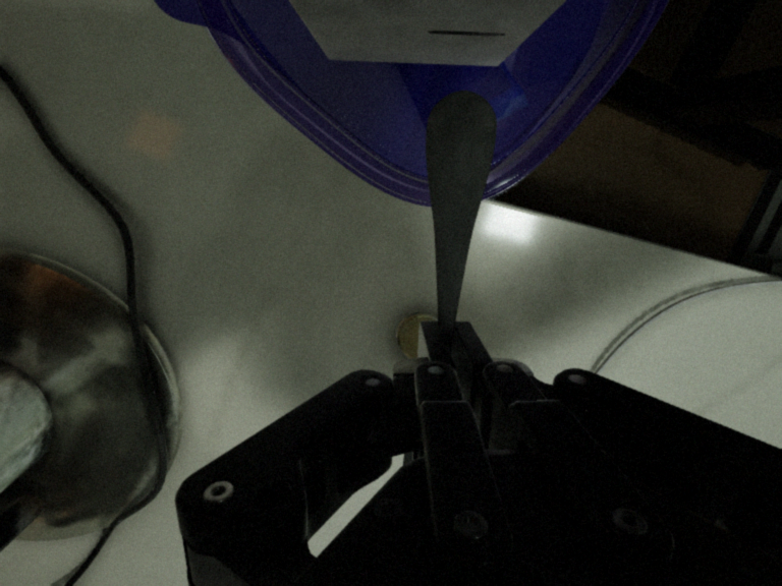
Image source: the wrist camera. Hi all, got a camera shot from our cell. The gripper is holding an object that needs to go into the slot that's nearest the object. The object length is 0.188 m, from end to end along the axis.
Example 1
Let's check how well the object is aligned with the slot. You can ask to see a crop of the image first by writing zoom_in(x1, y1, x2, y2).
zoom_in(160, 0, 640, 480)
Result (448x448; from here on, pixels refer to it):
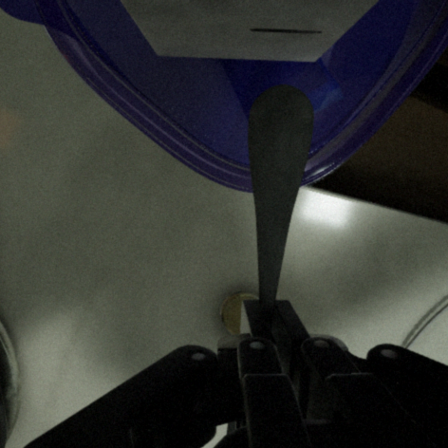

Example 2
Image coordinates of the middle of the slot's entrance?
(285, 31)

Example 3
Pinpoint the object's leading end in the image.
(284, 84)

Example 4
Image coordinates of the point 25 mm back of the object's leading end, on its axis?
(277, 162)

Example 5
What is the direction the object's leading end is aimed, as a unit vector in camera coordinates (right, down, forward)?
[0.03, -0.93, -0.36]

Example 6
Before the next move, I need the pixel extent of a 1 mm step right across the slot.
3.1

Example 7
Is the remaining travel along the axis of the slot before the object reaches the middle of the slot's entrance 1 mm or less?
No

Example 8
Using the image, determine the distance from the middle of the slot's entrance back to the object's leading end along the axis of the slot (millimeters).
17

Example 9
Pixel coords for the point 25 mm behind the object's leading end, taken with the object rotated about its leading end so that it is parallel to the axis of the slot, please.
(277, 163)

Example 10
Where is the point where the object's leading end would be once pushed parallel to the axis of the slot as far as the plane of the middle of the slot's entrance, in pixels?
(288, 26)

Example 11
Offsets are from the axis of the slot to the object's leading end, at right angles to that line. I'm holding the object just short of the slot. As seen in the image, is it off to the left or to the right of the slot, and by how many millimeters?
To the right, 1 mm

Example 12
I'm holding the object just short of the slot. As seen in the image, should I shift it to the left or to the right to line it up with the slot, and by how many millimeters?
To the left, 1 mm

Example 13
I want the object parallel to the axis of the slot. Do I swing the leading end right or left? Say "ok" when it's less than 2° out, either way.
ok

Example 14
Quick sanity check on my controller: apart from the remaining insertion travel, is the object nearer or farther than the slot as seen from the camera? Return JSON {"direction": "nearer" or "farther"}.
{"direction": "nearer"}

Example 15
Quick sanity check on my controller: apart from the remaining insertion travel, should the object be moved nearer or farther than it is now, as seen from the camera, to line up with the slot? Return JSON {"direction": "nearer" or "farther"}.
{"direction": "farther"}

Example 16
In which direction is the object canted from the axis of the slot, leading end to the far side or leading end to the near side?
Near side

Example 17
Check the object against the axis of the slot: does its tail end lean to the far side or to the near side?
Far side
